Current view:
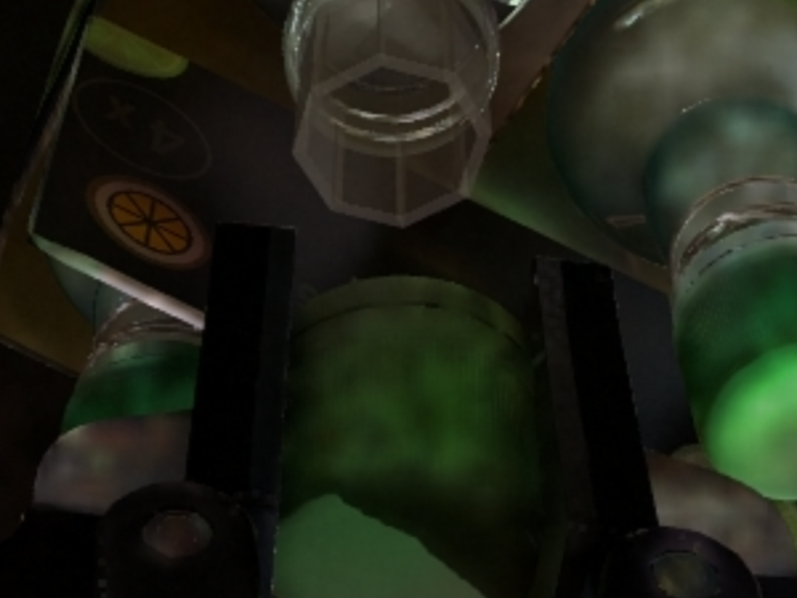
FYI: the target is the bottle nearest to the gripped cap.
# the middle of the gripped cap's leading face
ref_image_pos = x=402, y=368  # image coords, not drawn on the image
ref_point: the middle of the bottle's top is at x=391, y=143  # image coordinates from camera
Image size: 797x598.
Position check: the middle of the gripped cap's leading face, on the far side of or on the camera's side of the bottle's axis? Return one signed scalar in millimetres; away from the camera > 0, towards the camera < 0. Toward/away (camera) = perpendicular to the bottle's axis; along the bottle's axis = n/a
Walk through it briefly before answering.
Leading end at x=402, y=368, bottle at x=391, y=143
Gap along the axis ≈ 26.8 mm
Pushed straight on, it lands at x=400, y=217
Its miss has a component of 74.1 px away from the camera
Scale that way ≈ 8.2 px/mm
Offset = 74.1 / 8.2 = 9.0 mm
Answer: 9.0
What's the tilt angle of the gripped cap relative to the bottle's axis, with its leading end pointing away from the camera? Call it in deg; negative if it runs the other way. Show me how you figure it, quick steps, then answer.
If it were straight, the gripped cap would be seen about 37° from end-on
It's seen about 47° from end-on
Its back end leans 47 - 37 = 10° away from the camera, so its leading end points towards the camera
Answer: -10
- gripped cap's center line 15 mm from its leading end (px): x=401, y=494
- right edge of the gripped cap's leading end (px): x=535, y=369
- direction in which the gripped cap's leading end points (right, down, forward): [0.02, -0.71, 0.71]
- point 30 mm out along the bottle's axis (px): x=391, y=309
